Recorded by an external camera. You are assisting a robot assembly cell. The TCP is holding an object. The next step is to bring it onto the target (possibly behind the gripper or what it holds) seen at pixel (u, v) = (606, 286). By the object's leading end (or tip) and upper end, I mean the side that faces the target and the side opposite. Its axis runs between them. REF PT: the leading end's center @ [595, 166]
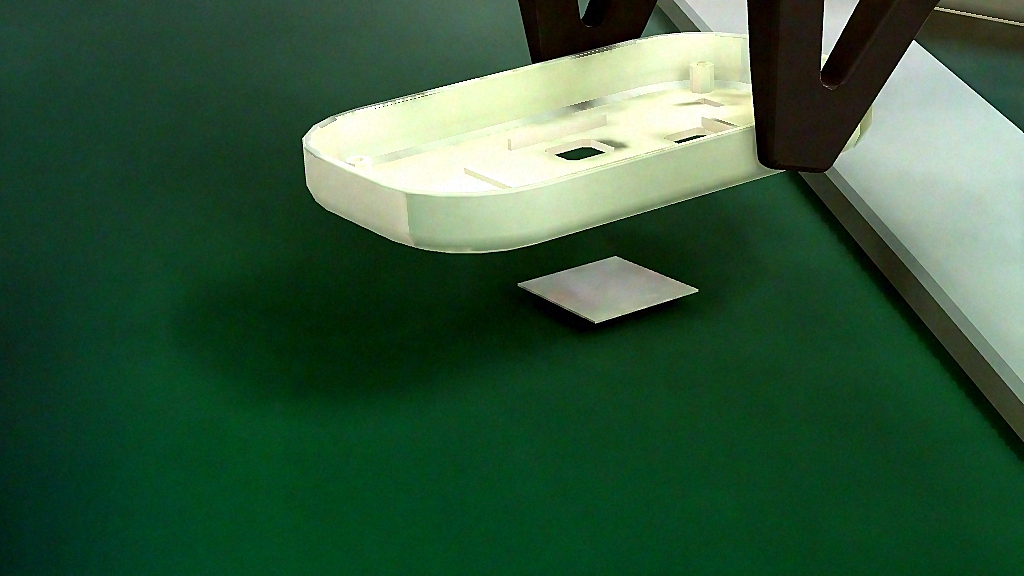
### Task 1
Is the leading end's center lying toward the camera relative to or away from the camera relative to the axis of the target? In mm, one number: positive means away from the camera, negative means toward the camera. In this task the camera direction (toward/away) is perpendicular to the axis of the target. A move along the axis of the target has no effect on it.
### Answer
-2.6
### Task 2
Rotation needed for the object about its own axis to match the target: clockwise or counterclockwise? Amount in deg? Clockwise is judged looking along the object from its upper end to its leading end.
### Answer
0°
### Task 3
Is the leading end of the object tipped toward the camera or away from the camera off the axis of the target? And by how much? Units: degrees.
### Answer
toward, 1°
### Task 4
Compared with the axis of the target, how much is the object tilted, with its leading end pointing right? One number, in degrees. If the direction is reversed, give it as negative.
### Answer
1
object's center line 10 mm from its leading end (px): [592, 110]
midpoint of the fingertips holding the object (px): [676, 137]
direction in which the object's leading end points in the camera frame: [0.05, 0.93, 0.36]
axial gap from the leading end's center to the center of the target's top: 23.3 mm
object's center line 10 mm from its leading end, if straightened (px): [593, 111]
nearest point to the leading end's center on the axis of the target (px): [603, 161]
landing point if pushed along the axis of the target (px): [598, 292]
